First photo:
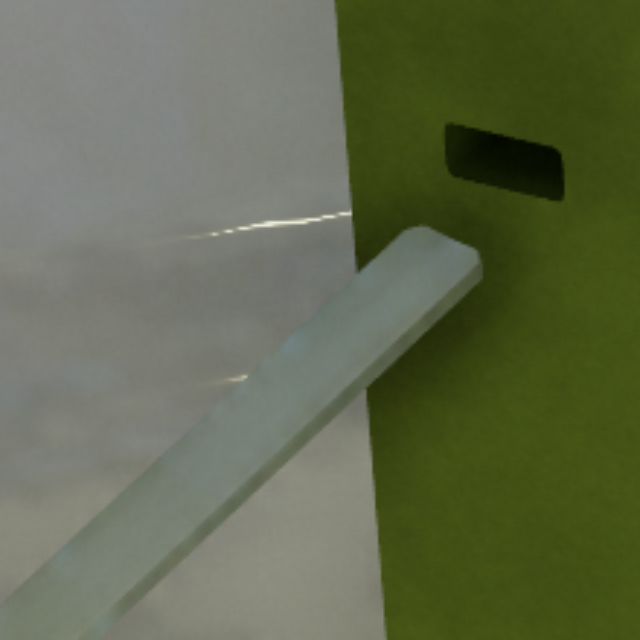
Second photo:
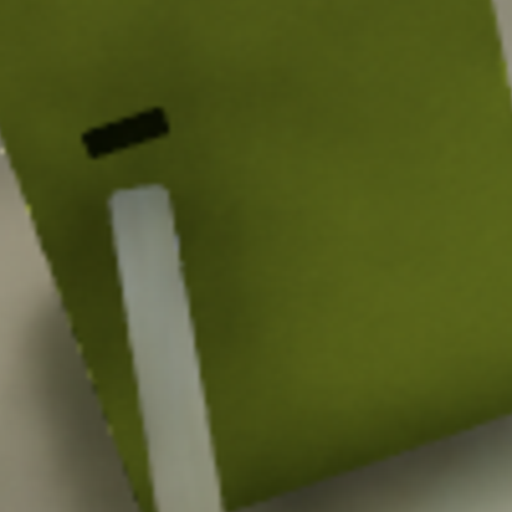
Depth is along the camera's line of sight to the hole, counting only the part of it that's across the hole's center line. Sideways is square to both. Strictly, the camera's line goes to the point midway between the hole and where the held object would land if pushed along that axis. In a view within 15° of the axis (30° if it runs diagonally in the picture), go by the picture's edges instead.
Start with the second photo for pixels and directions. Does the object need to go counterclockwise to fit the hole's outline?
Yes

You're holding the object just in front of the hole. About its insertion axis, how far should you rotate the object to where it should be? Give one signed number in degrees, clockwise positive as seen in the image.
-6°

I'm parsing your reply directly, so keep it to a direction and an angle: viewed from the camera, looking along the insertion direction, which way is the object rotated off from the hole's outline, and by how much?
clockwise 6°

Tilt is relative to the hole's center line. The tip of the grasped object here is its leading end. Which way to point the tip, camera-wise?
Away from the camera.

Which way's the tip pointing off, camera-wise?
Toward the camera.

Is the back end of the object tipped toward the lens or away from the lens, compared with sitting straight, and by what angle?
Away from the lens, 14°

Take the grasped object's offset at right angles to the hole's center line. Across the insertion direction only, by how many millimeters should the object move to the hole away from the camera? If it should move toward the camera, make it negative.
-3 mm

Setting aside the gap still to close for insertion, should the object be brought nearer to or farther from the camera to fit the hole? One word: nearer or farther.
nearer

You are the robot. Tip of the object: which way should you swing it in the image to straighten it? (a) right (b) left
b

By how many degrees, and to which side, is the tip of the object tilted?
9° to the right
